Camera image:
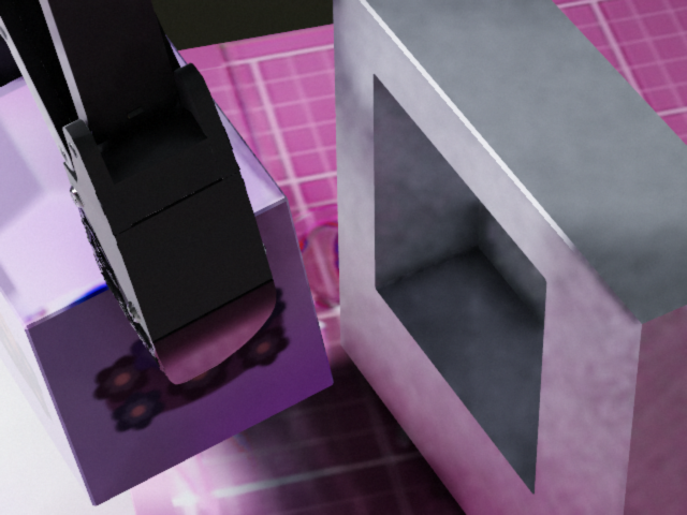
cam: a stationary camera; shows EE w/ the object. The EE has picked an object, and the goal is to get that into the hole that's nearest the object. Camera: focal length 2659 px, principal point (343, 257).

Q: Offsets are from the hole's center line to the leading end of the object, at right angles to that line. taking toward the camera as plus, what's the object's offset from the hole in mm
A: -17 mm
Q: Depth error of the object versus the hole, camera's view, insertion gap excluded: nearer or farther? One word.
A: farther
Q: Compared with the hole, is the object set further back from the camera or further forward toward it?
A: Further back
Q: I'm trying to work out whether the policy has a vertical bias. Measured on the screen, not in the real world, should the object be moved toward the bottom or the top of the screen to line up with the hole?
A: Bottom
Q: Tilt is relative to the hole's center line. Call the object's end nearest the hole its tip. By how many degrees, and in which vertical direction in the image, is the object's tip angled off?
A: 5.8° up
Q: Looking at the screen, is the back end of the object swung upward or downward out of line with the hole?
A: downward
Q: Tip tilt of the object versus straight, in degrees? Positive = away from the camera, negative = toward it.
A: -6.4°
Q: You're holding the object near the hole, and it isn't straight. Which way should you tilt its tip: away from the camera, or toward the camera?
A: away
